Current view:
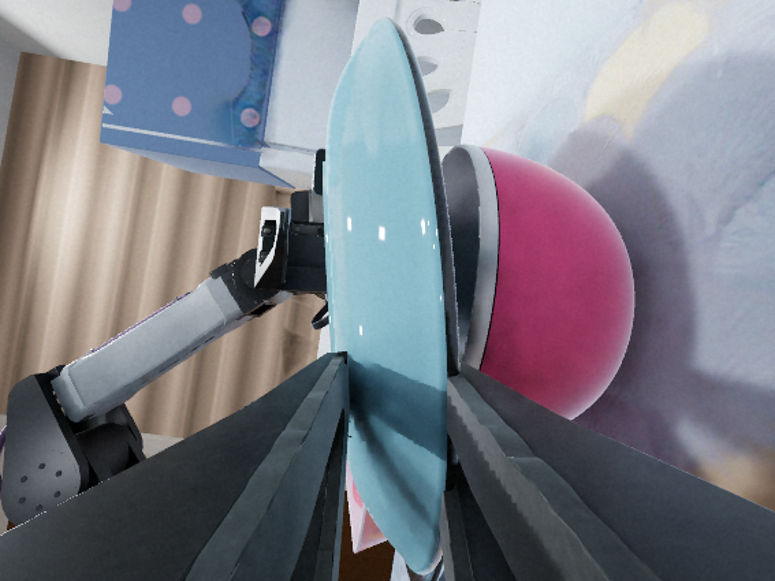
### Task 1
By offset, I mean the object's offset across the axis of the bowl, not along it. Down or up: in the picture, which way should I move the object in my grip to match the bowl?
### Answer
up
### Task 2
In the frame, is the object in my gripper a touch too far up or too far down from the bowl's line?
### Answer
down
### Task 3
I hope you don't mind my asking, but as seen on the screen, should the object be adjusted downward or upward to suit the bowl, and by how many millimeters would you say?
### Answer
Upward, 1.1 mm
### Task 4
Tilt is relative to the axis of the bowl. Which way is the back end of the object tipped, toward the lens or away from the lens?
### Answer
Toward the lens
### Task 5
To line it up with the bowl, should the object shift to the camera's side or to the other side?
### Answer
the other side
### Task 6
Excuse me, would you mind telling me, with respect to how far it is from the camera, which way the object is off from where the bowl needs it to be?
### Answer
Too near the camera
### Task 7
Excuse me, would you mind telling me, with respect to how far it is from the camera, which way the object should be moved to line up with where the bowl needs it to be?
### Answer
Farther from the camera
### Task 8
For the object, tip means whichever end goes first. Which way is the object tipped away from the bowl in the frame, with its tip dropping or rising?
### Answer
rising
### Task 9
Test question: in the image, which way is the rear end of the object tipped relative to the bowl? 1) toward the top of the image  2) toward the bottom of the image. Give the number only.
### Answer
2
